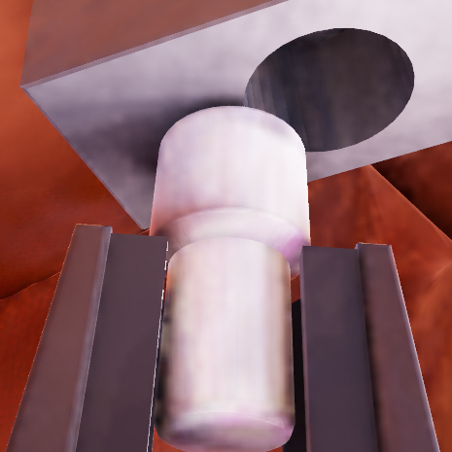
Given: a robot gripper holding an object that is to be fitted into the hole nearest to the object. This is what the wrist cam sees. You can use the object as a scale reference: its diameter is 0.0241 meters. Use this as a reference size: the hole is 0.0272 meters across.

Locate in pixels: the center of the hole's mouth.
(329, 95)
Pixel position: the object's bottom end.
(232, 153)
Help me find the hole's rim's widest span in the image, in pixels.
174
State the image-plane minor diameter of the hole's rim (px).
119
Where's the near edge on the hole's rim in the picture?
(322, 29)
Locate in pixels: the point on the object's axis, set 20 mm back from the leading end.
(229, 257)
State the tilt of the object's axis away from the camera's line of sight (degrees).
50.5
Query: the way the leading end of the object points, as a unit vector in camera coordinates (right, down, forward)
[0.01, -0.77, 0.64]
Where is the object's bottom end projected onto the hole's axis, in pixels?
(331, 104)
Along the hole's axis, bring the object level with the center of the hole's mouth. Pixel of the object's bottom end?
(231, 144)
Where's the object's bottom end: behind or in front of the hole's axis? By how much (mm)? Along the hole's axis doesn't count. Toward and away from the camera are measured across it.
7 mm behind
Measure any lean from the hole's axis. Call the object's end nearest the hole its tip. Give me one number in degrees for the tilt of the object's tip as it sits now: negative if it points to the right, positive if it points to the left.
-6.4°
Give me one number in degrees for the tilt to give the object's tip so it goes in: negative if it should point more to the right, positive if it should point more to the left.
+6.4°
